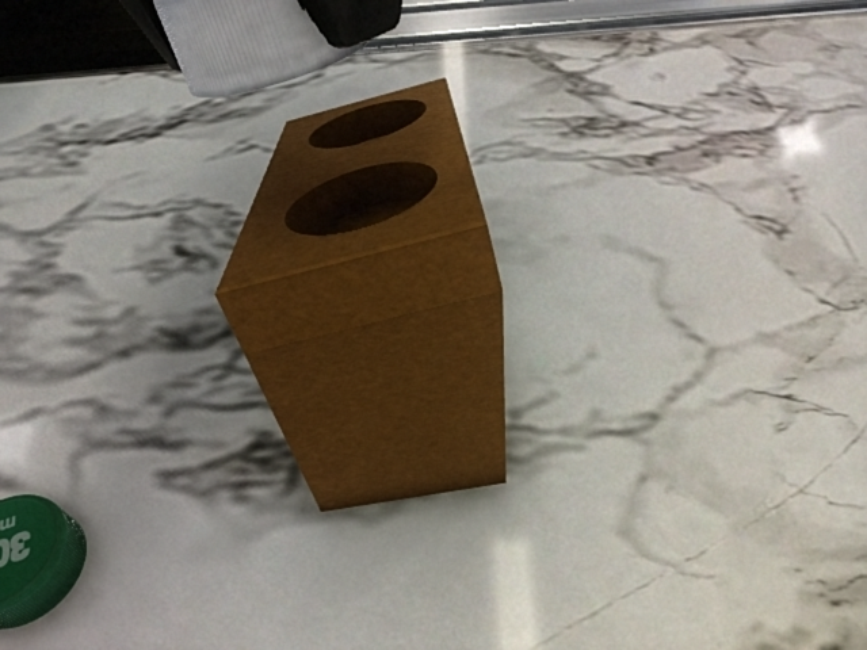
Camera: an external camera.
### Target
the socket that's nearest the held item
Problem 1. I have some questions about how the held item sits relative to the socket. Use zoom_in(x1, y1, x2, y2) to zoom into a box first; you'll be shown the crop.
zoom_in(70, 0, 540, 470)
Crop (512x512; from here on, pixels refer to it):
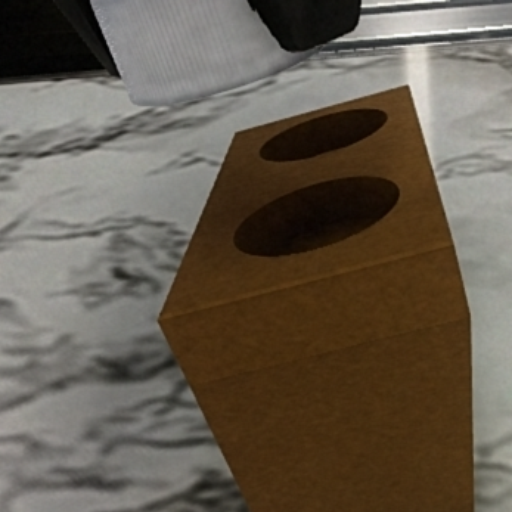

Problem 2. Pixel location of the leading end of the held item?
(229, 69)

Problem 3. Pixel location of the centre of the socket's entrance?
(315, 213)

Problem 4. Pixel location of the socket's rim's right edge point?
(397, 186)

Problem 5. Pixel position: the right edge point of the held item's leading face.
(325, 39)

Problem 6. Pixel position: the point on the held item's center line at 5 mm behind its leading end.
(217, 35)

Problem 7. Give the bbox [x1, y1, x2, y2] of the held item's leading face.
[131, 36, 326, 107]

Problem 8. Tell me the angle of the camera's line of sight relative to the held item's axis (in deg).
81 degrees

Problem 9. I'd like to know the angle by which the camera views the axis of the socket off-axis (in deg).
69 degrees

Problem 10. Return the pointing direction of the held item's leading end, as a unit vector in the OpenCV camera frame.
[0.24, 0.81, 0.53]

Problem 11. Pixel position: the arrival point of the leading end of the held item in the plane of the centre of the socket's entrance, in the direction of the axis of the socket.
(293, 248)

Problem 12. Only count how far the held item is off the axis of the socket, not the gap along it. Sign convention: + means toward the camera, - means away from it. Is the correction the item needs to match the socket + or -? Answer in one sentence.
The correction is -.

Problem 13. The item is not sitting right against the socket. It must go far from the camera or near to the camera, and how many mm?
Far from the camera, by 12 mm.

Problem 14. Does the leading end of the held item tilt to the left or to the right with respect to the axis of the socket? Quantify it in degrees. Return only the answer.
0 degrees
